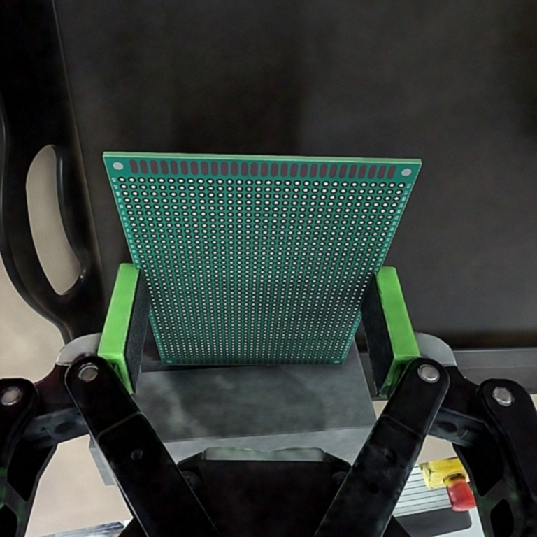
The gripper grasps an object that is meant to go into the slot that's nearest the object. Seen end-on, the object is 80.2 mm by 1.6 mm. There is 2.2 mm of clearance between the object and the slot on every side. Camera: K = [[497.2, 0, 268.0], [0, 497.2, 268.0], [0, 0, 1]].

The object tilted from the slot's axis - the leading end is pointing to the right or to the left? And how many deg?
0°
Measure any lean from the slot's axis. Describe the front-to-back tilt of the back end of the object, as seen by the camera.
Leaning toward the camera
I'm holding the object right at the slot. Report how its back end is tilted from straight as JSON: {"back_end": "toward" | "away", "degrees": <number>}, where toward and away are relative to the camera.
{"back_end": "toward", "degrees": 10}
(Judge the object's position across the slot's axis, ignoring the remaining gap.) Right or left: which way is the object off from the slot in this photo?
It's off to the right.
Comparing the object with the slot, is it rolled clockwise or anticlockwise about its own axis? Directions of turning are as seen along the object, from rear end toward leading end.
Clockwise
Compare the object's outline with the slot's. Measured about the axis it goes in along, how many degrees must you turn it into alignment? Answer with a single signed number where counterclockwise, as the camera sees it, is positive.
+4 degrees
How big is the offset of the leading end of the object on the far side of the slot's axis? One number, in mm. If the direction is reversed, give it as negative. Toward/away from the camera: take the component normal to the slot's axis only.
-2.1
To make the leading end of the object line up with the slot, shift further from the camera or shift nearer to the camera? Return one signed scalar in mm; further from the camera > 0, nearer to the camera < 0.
2.1
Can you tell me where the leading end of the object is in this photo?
(253, 363)
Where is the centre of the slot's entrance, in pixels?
(234, 361)
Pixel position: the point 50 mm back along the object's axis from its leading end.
(256, 304)
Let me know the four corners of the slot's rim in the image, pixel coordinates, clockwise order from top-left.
(139, 361), (324, 351), (327, 361), (137, 372)
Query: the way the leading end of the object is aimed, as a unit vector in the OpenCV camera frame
[-0.05, 0.59, 0.81]
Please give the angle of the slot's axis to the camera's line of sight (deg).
35°
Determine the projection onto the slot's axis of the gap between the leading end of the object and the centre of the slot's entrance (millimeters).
1.9 mm
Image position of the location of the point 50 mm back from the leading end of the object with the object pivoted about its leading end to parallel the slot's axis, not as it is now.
(257, 286)
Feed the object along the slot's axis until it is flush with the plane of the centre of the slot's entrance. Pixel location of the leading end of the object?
(253, 365)
